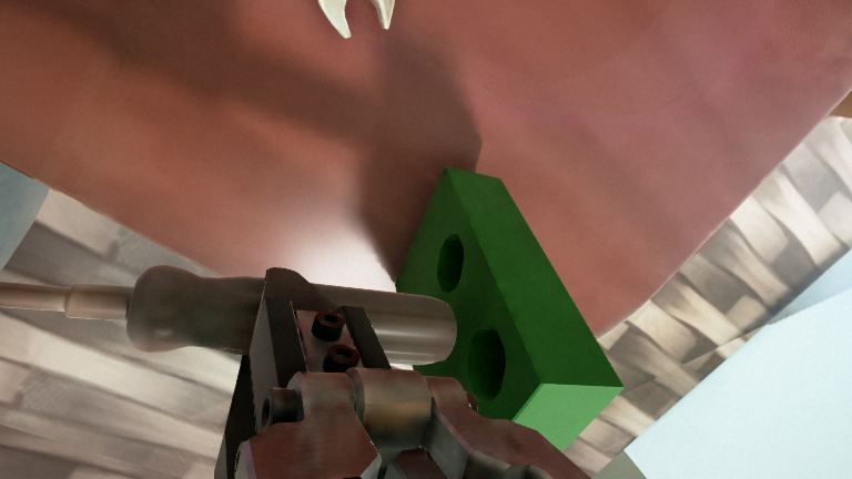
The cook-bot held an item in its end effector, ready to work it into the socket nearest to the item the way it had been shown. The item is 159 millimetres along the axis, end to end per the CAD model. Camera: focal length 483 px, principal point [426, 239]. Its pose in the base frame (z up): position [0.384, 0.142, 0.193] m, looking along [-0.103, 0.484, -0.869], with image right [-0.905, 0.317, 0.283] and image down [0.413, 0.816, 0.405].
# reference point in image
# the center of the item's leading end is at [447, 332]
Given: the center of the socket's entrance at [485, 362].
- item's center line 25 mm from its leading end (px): [372, 325]
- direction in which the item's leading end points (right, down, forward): [0.87, 0.16, 0.46]
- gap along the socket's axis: 8 mm
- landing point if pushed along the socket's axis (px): [469, 334]
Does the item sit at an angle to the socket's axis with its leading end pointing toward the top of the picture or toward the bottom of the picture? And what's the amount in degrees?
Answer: 0°
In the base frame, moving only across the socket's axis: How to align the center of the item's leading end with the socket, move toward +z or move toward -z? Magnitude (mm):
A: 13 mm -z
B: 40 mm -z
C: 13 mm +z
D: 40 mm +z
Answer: C
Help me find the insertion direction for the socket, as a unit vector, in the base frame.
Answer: [-0.81, 0.59, 0.00]
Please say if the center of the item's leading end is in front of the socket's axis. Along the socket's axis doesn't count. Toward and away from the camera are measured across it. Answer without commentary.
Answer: no
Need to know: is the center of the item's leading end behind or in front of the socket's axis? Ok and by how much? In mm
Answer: 10 mm behind
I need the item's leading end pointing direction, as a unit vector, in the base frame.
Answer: [-0.77, 0.63, -0.09]
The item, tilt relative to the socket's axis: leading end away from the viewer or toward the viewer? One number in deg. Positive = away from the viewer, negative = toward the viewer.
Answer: +6
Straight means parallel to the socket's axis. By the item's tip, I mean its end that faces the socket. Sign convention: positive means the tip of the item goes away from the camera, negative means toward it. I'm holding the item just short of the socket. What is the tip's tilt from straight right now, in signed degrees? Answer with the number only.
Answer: 6
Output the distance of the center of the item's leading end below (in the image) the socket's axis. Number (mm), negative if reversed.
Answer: -8
